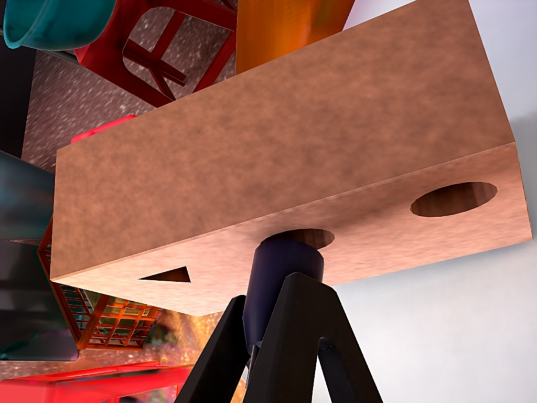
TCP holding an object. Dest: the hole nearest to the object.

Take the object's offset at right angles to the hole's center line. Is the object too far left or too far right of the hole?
left
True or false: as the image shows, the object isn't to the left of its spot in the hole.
False
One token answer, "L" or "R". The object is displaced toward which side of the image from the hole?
L
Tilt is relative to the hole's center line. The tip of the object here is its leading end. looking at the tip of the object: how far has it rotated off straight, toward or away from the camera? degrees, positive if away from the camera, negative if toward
+17°
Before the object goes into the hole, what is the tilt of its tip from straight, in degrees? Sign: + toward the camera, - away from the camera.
-17°
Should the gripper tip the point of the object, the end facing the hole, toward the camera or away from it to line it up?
Toward the camera
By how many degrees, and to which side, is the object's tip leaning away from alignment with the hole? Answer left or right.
13 degrees, right
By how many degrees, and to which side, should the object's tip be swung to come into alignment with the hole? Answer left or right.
13 degrees, left
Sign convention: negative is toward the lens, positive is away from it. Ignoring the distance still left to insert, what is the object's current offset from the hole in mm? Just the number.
-2
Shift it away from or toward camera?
Away
